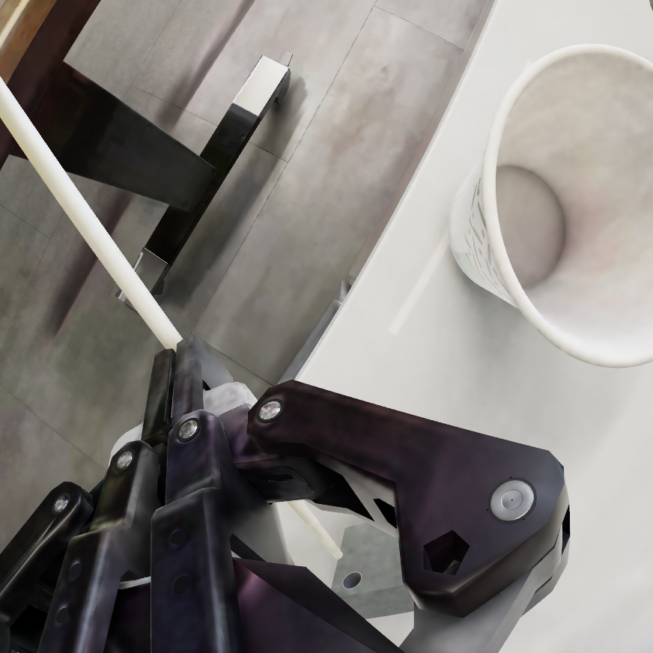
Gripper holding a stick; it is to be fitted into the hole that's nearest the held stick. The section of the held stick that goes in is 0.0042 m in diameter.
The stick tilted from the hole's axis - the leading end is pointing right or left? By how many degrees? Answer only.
0°
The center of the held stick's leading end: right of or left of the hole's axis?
right
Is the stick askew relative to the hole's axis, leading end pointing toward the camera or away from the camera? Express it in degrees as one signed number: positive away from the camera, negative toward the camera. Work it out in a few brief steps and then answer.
Leading end at [339, 556]
50 mm back along its center line: [282, 485]
If it were straight, that would be at [274, 477]
The difference has a component of 9.7 px toward the camera
At about 1.46 px/mm, that's 9.7 / 1.46 = 6.6 mm
Its rear end leans asin(6.6 / 50) = 8° that way, so its leading end points away from the camera
=> 8
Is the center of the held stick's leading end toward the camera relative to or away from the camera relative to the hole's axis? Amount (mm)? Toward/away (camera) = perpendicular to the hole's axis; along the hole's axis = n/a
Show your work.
Leading end at [339, 556], hole at [352, 580]
Gap along the axis ≈ 23.6 mm
Pushed straight in, it lands at [363, 585]
Its miss has a component of 11.2 px toward the camera
Scale that way ≈ 1.56 px/mm
Offset = 11.2 / 1.56 = 7.2 mm
=> 7.2 mm toward
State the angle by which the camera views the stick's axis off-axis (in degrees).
40
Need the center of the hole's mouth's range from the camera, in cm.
23.0 cm
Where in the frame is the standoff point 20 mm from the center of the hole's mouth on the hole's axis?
[331, 556]
